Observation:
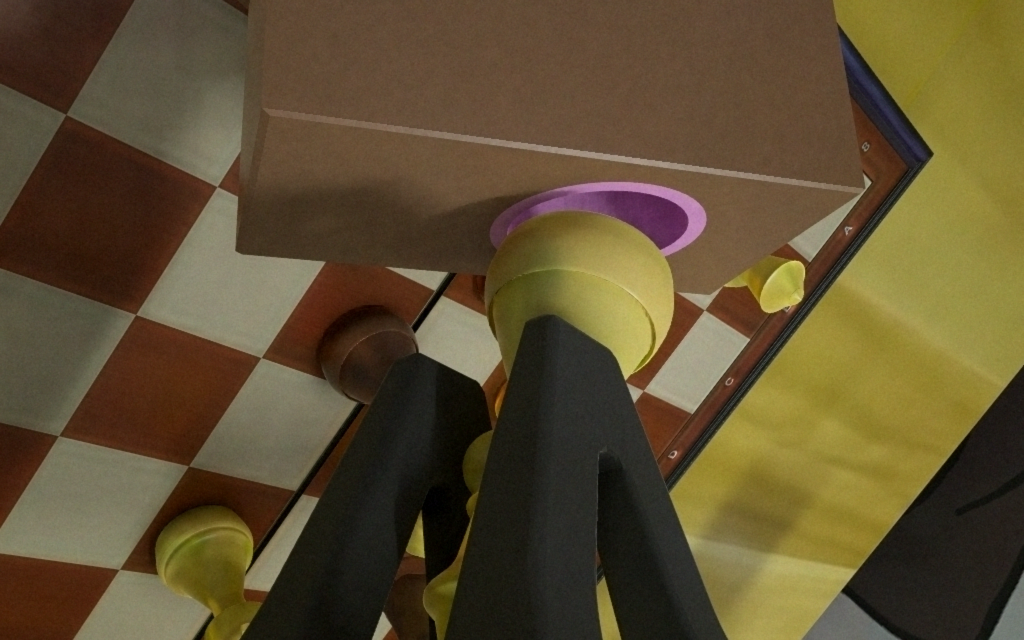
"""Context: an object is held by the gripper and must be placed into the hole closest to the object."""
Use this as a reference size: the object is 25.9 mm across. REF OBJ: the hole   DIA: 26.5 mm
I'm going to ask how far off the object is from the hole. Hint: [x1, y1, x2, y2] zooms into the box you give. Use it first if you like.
[430, 90, 780, 440]
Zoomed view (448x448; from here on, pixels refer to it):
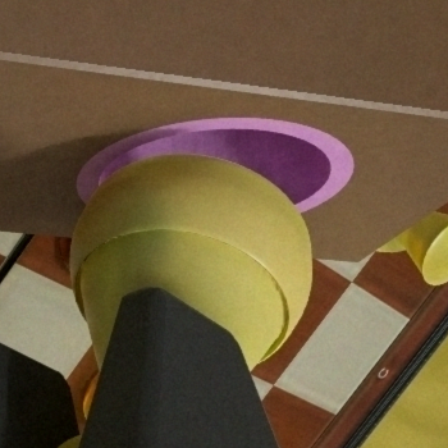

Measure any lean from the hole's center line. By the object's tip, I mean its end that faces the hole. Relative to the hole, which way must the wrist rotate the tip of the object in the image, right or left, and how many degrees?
Left, 12 degrees

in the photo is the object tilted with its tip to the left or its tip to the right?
right

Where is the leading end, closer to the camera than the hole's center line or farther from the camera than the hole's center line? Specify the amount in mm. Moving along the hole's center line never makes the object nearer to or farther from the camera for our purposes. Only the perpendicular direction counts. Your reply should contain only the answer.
4.6 mm closer

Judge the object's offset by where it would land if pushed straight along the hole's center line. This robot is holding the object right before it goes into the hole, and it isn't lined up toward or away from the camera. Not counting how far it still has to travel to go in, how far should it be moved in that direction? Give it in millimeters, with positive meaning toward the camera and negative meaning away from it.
-4.6 mm

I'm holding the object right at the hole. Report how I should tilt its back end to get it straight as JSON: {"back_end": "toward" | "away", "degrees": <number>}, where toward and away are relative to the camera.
{"back_end": "away", "degrees": 24}

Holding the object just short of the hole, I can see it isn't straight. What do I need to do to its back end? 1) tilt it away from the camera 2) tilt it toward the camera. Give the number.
1
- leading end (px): (197,235)
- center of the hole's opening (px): (214,180)
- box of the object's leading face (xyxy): [86, 148, 312, 311]
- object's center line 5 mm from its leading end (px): (189,268)
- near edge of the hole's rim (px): (211,129)
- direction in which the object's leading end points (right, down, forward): [0.22, -0.74, 0.64]
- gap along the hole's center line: 8.3 mm
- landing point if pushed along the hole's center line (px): (192,165)
